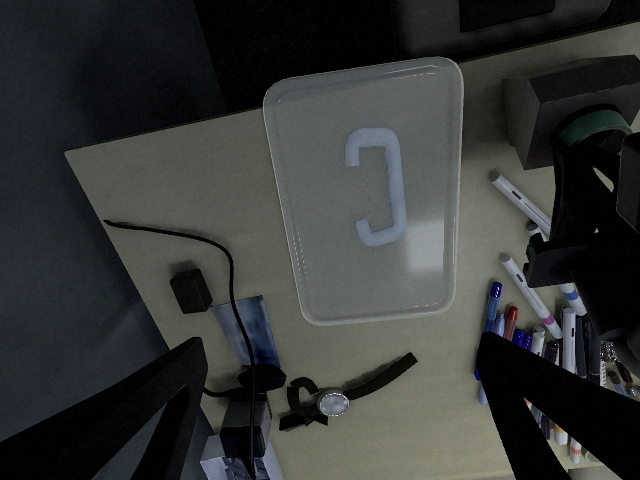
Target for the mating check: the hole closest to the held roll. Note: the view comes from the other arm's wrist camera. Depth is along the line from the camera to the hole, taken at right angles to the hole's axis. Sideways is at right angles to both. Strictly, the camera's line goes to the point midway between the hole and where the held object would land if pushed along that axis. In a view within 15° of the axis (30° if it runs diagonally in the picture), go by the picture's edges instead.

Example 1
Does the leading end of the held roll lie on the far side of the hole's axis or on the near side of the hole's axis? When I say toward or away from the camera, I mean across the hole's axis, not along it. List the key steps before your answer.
Leading end at (587, 134), hole at (584, 130)
Gap along the axis ≈ 3.2 mm
Pushed straight in, it lands at (585, 131)
Its miss has a component of 2.1 px to the far side
Scale that way ≈ 0.85 px/mm
Offset = 2.1 / 0.85 = 2.5 mm
Answer: Far side

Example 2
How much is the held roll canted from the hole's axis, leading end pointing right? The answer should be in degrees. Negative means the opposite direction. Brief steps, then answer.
Leading end at (587, 134)
10 mm back along its center line: (592, 143)
If it were straight, that would be at (592, 143)
The difference has a component of 0.3 px right
At about 1.74 px/mm, that's 0.3 / 1.74 = 0.2 mm
Its back end leans asin(0.2 / 10) = 1° that way, so its leading end points left
Answer: -1

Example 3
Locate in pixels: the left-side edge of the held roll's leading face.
(556, 150)

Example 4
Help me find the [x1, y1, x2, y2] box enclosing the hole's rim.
[549, 103, 621, 152]

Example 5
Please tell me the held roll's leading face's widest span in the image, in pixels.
73

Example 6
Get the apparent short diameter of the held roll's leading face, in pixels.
36

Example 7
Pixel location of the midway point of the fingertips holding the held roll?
(563, 141)

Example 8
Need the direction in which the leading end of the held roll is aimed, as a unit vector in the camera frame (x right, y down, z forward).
[0.02, -0.83, 0.55]

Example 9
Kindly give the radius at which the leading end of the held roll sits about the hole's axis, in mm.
2.6
